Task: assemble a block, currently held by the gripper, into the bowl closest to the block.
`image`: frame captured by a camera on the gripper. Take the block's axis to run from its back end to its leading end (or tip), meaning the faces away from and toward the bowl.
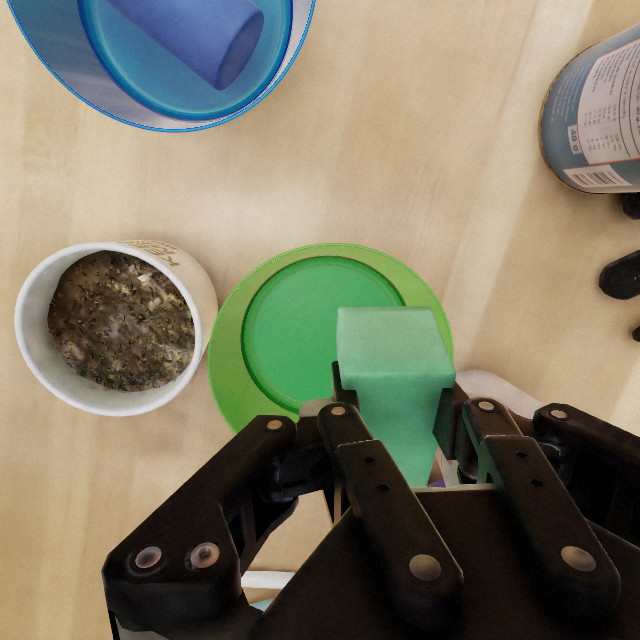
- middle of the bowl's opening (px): (332, 367)
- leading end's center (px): (376, 373)
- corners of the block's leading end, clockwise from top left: (337, 305), (431, 304), (407, 427), (333, 428)
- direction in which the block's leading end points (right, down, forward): [-0.02, -0.60, 0.80]
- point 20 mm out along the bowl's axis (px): (335, 385)
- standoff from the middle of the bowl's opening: 16 mm
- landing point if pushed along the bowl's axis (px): (371, 360)
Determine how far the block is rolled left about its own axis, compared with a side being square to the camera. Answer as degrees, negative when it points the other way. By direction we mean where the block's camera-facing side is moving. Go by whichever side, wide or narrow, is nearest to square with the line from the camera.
-12
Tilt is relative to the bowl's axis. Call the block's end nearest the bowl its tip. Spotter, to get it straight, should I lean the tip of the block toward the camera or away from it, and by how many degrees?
Away from the camera, 20°
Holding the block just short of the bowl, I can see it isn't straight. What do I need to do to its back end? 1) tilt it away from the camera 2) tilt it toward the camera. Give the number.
2
